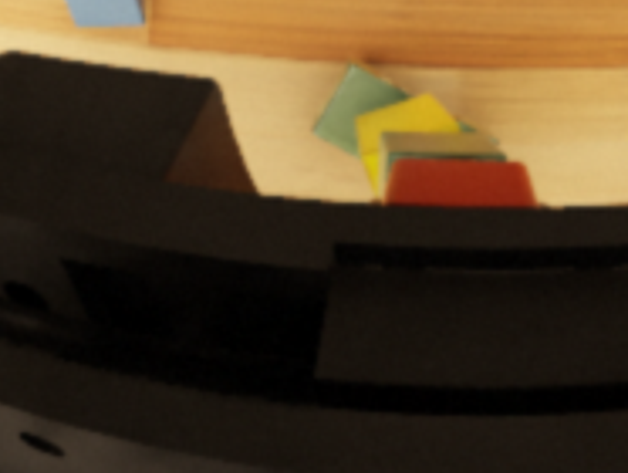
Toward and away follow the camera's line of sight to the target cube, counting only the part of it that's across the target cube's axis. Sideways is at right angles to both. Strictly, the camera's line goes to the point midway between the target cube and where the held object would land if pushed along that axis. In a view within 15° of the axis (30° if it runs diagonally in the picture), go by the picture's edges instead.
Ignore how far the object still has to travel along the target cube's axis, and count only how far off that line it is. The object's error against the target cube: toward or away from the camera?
Toward
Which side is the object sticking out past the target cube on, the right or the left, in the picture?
right
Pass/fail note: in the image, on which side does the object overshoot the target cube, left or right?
Right
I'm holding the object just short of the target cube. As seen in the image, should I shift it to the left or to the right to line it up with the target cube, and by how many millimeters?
To the left, 1.4 mm
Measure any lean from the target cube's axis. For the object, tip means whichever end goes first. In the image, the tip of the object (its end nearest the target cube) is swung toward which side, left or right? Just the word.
right
